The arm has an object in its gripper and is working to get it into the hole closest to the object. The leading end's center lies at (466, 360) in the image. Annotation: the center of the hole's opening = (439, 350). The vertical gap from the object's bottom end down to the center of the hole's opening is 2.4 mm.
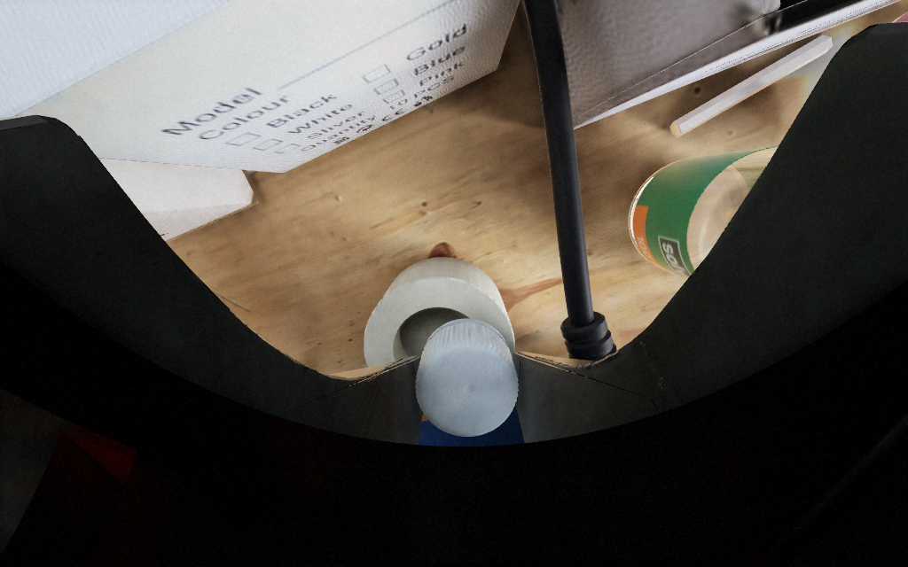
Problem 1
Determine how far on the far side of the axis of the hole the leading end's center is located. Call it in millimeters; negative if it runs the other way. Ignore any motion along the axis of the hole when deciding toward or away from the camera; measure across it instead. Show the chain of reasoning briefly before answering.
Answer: Leading end at (466, 360), hole at (439, 350)
Gap along the axis ≈ 2.4 mm
Pushed straight in, it lands at (466, 357)
Its miss has a component of 5.6 px farther from the camera
Scale that way ≈ 2.47 px/mm
Offset = 5.6 / 2.47 = 2.3 mm
=> 2.3

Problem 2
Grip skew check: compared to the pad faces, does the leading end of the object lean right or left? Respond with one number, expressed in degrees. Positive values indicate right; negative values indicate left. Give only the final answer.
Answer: -1

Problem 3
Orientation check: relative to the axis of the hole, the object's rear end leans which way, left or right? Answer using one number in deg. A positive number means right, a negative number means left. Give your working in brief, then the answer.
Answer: Leading end at (466, 360)
20 mm back along its center line: (466, 386)
If it were straight, that would be at (467, 392)
The difference has a component of 0.9 px left
At about 3.27 px/mm, that's 0.9 / 3.27 = 0.3 mm
Its rear end leans asin(0.3 / 20) = 1° that way, so its leading end points right
=> -1

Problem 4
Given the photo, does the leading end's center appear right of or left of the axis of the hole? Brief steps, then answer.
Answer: Leading end at (466, 360), hole at (439, 350)
Gap along the axis ≈ 2.4 mm
Pushed straight in, it lands at (466, 357)
Its miss has a component of 27.4 px right
Scale that way ≈ 2.72 px/mm
Offset = 27.4 / 2.72 = 10.1 mm
=> Right

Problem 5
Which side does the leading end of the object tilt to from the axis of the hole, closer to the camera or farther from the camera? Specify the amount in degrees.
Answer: Farther, 5°

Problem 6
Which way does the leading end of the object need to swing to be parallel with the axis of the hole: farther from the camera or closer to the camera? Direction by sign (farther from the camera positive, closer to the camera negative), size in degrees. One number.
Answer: -5

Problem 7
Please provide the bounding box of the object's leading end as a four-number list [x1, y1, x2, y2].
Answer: [422, 318, 510, 401]

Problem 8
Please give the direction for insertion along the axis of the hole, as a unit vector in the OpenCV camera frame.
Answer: [0.02, -0.27, 0.96]

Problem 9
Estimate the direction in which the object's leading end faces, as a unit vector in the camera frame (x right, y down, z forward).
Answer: [0.03, -0.18, 0.98]
